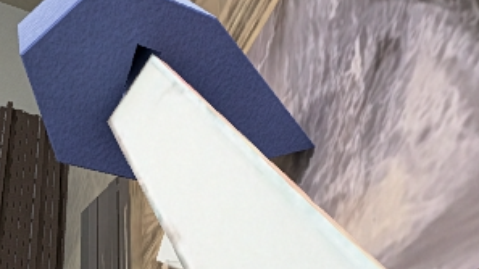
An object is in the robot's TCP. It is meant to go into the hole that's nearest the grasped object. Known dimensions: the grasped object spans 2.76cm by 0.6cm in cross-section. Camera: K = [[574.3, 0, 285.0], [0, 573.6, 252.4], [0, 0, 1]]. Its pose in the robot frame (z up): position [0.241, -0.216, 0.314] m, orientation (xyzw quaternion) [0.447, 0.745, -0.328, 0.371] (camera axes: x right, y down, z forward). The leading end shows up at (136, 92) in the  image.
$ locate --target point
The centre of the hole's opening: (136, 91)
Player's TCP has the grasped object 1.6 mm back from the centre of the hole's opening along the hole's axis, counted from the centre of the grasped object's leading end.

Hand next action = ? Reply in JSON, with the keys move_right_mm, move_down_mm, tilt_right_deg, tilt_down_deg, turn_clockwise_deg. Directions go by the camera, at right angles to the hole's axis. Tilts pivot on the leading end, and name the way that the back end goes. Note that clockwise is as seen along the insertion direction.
{"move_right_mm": 0.2, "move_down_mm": -0.1, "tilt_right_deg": -1, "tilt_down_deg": 1, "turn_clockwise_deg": -17}
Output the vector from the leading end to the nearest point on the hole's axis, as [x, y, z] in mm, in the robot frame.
[-0.2, 0.0, -0.1]
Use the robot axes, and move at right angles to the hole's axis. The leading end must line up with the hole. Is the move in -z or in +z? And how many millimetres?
-z, 0.1 mm
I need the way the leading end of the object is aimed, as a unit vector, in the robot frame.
[-0.10, -0.99, 0.01]
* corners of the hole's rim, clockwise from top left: (137, 43), (161, 52), (135, 134), (112, 128)
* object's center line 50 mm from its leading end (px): (172, 140)
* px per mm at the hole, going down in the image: 2.9
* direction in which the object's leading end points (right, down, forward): [-0.40, -0.48, 0.78]
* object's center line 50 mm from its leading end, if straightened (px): (168, 143)
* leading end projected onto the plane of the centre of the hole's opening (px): (135, 91)
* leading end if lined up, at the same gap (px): (137, 92)
